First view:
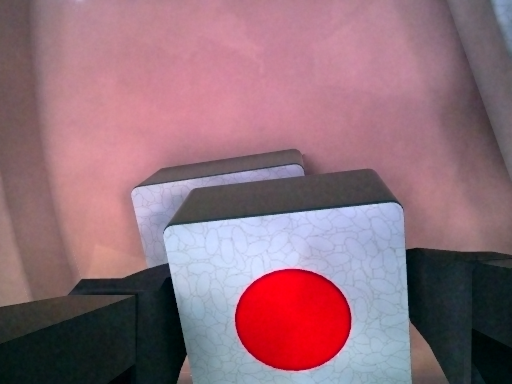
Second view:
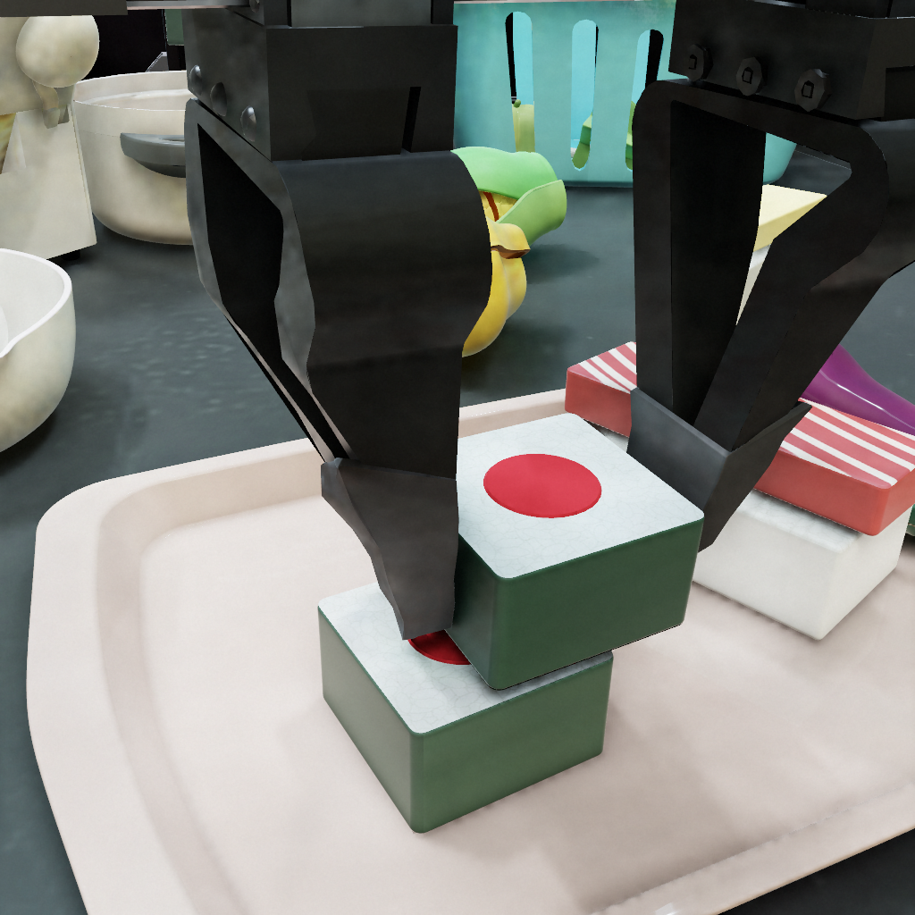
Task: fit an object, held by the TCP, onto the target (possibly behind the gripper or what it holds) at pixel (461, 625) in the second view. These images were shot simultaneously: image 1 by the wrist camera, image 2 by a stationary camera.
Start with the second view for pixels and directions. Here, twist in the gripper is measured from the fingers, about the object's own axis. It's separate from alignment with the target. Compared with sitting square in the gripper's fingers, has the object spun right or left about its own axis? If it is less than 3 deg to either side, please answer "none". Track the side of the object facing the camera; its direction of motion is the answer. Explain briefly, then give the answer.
Across its leading end, its midline runs from [435, 621] to [620, 562]
Square in the fingers, that would run from [433, 619] to [623, 564]
So it's rolled about 2° right
Final answer: none
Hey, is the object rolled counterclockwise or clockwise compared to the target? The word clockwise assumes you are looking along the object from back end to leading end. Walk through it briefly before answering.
Across its leading end, its midline runs from [435, 621] to [620, 562]
Matched to the target, that would run from [436, 623] to [618, 560]
So it's rolled about 2° clockwise
Final answer: Clockwise
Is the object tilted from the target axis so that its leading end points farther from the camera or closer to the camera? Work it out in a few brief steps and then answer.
Leading end at [532, 590]
20 mm back along its center line: [541, 490]
If it were straight, that would be at [538, 487]
The difference has a component of 2.7 px closer to the camera
At about 3.16 px/mm, that's 2.7 / 3.16 = 0.9 mm
Its back end leans asin(0.9 / 20) = 3° that way, so its leading end points farther from the camera
Final answer: Farther
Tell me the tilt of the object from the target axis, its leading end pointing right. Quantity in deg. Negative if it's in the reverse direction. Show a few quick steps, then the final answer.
Leading end at [532, 590]
20 mm back along its center line: [541, 490]
If it were straight, that would be at [538, 487]
The difference has a component of 3.0 px right
At about 6.35 px/mm, that's 3.0 / 6.35 = 0.5 mm
Its back end leans asin(0.5 / 20) = 1° that way, so its leading end points left
Final answer: -1
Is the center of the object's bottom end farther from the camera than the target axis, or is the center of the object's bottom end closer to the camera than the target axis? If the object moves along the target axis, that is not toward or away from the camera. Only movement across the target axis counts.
Farther
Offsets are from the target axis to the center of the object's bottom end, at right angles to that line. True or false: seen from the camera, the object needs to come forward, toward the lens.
True
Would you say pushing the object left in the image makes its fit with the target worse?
No
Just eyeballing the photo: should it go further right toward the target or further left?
It should go further left.
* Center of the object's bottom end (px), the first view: [291, 264]
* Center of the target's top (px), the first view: [229, 259]
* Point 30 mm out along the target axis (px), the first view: [205, 335]
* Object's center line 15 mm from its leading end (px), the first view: [292, 302]
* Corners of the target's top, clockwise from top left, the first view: [127, 187], [304, 161], [327, 328], [163, 346]
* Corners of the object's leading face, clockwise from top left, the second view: [386, 559], [562, 509], [688, 624], [493, 696]
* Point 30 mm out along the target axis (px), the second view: [464, 466]
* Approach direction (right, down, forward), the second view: [-0.02, 0.88, 0.47]
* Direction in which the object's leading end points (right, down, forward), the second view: [-0.04, 0.86, 0.51]
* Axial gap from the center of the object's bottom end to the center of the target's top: 3.4 mm
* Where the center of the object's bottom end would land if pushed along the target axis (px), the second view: [531, 607]
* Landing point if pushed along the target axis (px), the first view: [291, 258]
